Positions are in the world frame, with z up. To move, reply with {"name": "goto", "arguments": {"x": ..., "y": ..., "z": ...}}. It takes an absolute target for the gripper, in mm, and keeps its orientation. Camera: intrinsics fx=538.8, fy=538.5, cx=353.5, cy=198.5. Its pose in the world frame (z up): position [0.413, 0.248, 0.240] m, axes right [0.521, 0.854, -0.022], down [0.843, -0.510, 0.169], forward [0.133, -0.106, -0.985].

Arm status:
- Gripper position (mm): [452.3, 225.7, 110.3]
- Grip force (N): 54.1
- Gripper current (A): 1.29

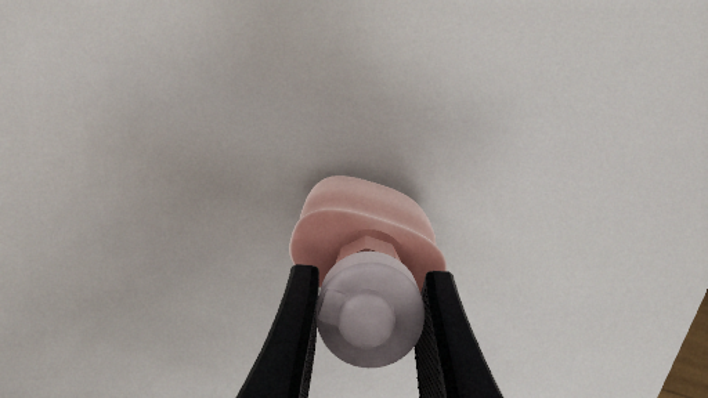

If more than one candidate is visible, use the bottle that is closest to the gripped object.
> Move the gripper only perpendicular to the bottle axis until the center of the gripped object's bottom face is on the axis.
{"name": "goto", "arguments": {"x": 449.7, "y": 227.2, "z": 110.3}}
